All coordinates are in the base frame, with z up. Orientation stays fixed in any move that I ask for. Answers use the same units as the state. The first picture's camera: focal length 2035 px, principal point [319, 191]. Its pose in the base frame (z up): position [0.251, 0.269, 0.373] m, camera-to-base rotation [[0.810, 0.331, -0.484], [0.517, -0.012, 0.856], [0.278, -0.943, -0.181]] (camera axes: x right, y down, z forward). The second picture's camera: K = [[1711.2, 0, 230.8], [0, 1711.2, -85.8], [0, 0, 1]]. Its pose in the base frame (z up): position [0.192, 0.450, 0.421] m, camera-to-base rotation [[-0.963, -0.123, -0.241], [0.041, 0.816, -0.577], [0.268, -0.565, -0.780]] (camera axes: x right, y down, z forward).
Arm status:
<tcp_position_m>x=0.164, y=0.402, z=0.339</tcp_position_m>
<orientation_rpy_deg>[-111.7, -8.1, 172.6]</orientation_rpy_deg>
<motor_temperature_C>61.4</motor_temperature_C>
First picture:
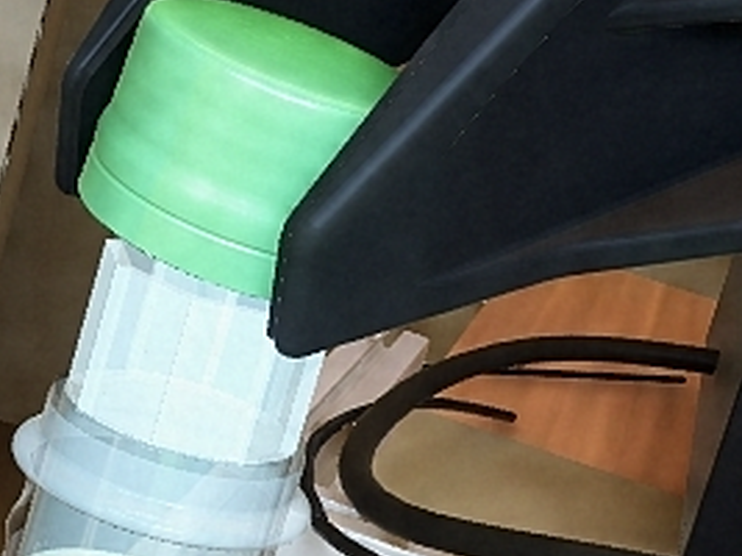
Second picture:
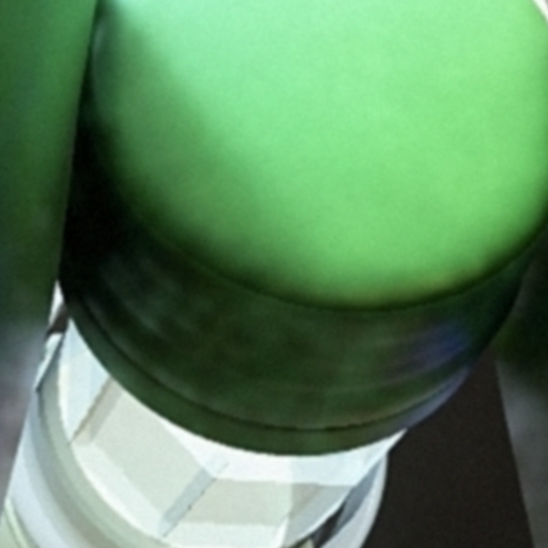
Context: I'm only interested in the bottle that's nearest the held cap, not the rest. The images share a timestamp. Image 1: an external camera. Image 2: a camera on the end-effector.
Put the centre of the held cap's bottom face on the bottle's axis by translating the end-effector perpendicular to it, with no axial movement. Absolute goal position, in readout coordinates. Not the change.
x=0.163, y=0.405, z=0.339
